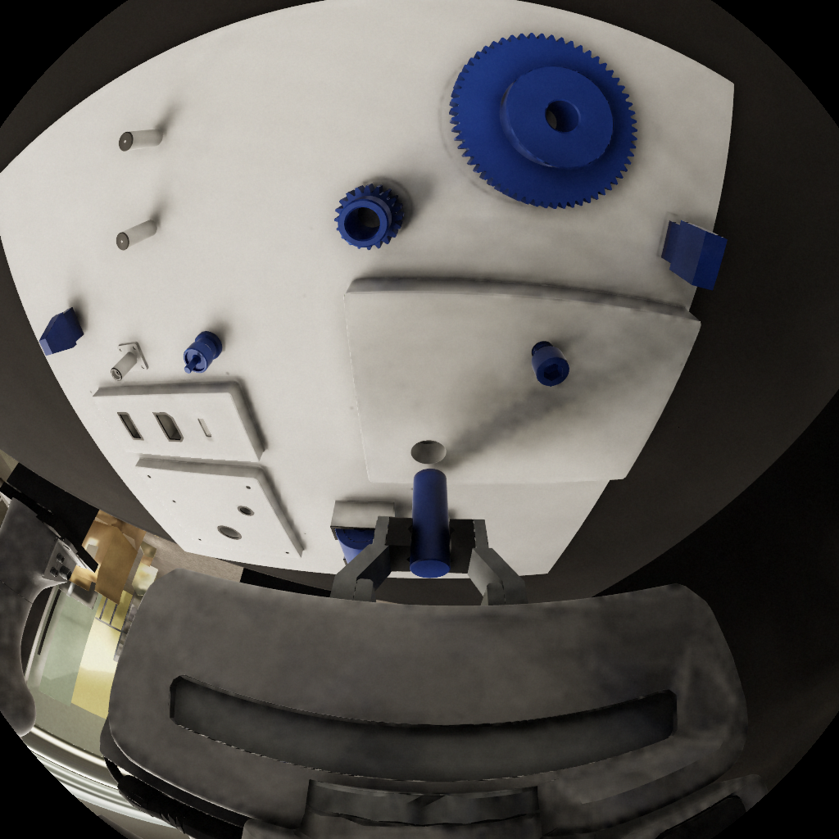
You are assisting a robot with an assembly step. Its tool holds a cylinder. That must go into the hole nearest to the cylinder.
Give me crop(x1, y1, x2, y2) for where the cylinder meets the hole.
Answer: crop(350, 410, 550, 610)
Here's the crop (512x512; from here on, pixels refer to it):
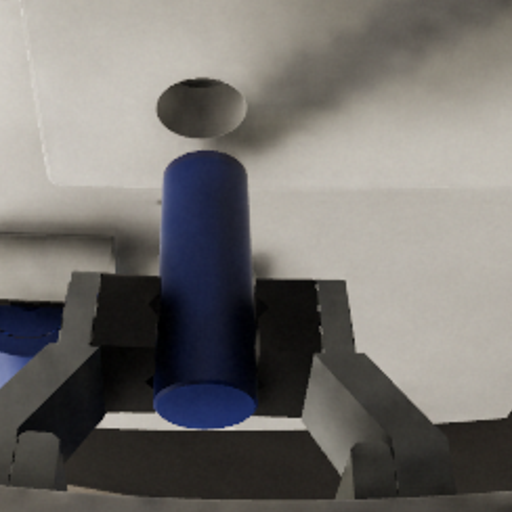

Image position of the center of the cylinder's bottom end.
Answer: [205, 178]

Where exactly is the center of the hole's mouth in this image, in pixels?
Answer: [201, 109]

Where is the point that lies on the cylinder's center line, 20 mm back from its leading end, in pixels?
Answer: [205, 260]

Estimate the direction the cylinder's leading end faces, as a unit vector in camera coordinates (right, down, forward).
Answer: [0.02, -0.60, 0.80]

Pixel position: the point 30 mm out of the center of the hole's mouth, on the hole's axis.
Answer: [201, 240]

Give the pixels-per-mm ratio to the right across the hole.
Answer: 5.3

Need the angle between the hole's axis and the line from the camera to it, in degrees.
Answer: 47

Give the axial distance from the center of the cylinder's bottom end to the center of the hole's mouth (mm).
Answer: 8.4

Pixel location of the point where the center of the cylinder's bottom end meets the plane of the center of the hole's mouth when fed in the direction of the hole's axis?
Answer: [205, 145]

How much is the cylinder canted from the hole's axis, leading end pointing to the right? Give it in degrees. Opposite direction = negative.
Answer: 0

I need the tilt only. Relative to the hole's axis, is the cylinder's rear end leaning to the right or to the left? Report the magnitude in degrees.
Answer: 0°

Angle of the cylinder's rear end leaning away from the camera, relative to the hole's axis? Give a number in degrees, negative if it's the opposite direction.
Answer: -5

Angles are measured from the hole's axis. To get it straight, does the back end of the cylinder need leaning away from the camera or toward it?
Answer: Away from the camera

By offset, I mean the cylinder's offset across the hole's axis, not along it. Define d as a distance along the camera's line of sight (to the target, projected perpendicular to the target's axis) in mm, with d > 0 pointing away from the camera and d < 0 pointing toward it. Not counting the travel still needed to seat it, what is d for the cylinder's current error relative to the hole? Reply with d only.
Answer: 10.3

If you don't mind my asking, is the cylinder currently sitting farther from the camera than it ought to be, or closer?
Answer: farther
